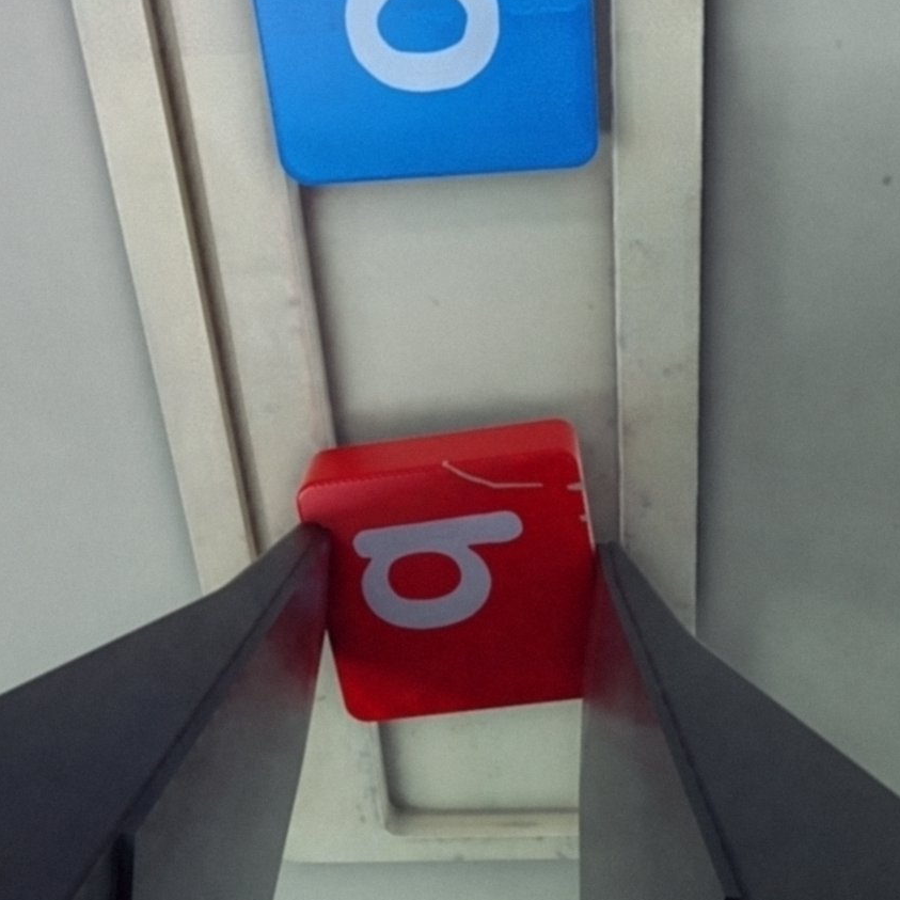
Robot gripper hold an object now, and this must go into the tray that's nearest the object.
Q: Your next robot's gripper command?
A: Swing the object's tail end 8° further from the camera, pivoting on its leading end. Twist it 6° clockwise, as seen from its tail end. Shift the object 2.1 mm to the right. Then slide it straight in.
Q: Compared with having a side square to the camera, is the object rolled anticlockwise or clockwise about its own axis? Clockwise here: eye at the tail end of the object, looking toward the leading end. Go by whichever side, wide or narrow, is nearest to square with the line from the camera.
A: Anticlockwise
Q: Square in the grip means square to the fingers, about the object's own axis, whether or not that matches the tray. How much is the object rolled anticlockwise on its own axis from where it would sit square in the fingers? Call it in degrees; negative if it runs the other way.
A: 15
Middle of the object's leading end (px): [461, 554]
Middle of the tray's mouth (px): [480, 536]
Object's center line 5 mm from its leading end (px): [459, 575]
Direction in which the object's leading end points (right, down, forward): [0.04, -0.37, 0.93]
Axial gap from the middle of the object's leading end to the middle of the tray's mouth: 3.3 mm
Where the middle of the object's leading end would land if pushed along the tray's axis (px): [463, 537]
